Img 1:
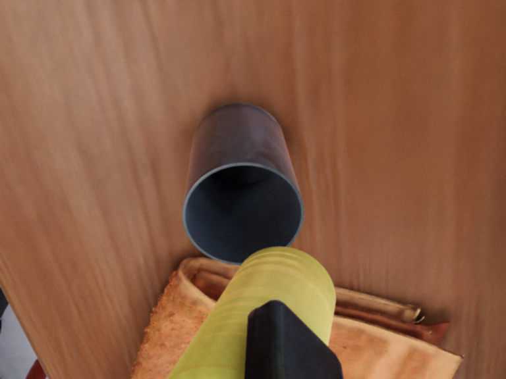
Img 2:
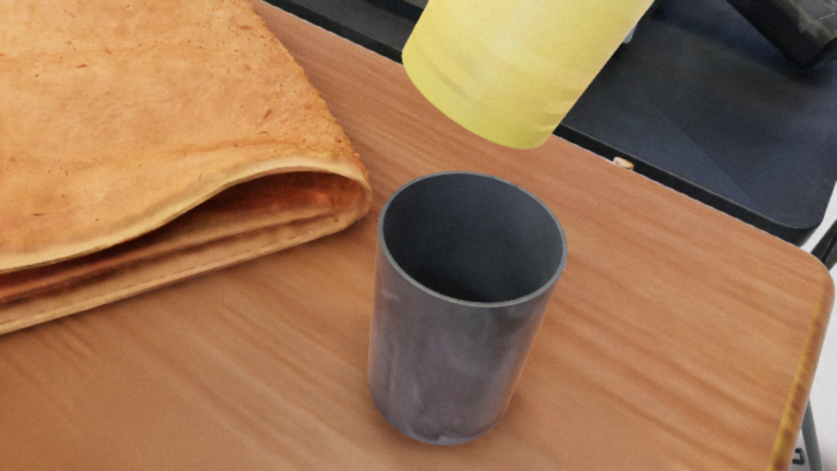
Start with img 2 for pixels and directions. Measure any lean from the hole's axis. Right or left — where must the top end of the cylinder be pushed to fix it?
It must be pushed to the left.

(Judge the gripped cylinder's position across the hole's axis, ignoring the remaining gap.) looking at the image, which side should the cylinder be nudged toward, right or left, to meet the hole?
right

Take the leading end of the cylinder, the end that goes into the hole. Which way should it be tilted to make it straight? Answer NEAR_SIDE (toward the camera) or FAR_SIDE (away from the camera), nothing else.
FAR_SIDE

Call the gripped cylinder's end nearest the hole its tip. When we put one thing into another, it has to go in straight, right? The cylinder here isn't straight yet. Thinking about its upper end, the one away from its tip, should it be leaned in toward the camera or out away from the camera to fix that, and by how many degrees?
In toward the camera, 8 degrees.

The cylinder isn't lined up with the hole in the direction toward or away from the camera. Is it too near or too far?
Too near

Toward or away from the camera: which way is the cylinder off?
Toward the camera

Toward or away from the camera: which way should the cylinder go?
Away from the camera
